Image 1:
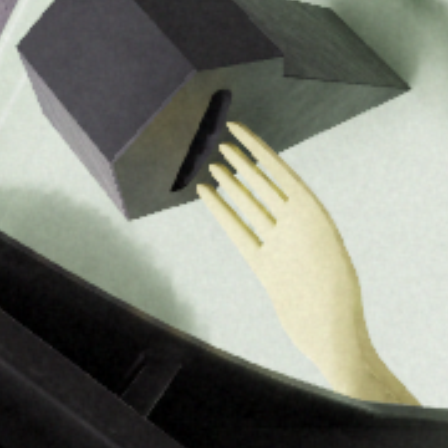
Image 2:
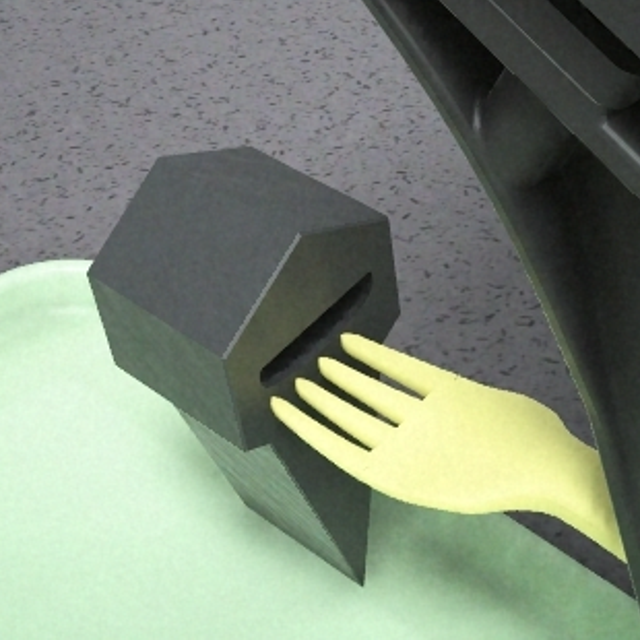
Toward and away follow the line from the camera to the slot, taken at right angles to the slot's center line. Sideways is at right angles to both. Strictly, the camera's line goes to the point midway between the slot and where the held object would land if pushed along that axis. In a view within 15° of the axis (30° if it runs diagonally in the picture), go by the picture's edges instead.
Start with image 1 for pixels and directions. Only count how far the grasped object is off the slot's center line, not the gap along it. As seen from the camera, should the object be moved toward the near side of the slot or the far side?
near
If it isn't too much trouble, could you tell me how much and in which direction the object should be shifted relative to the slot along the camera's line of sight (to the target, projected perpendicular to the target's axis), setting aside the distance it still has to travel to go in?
6.7 mm toward the camera
